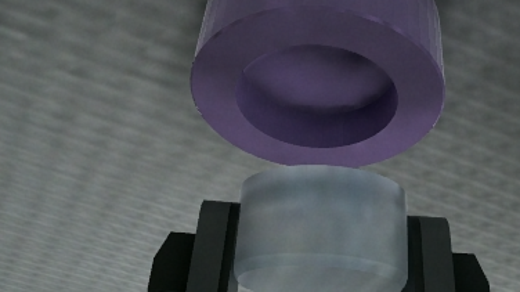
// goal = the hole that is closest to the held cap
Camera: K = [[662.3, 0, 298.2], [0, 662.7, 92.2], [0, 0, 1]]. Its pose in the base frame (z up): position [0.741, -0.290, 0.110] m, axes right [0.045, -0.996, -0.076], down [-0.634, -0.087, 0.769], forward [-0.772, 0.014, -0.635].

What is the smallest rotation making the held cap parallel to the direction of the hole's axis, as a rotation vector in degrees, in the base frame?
[-1, 11, 0]
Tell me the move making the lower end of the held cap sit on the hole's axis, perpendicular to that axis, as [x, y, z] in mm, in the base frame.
[-2.2, 2.7, 0.0]
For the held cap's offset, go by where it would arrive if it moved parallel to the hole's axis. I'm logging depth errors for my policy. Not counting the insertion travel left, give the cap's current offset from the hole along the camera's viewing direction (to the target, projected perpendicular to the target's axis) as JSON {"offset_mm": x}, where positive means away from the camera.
{"offset_mm": -2.1}
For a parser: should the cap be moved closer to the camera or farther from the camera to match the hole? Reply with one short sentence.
It should be moved farther from the camera.
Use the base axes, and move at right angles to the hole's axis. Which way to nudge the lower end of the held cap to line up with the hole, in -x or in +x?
-x
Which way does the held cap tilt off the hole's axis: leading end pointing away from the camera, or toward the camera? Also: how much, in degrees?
11° toward
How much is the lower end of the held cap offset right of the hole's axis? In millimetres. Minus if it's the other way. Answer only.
2.7
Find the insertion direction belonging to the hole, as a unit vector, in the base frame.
[0.00, 0.00, -1.00]
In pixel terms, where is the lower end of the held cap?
(322, 196)
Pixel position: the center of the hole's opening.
(315, 101)
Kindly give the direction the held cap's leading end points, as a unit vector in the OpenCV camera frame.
[0.06, -0.88, 0.47]
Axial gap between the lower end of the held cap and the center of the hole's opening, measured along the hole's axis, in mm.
24.5 mm
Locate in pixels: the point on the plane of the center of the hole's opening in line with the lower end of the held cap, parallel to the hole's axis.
(329, 95)
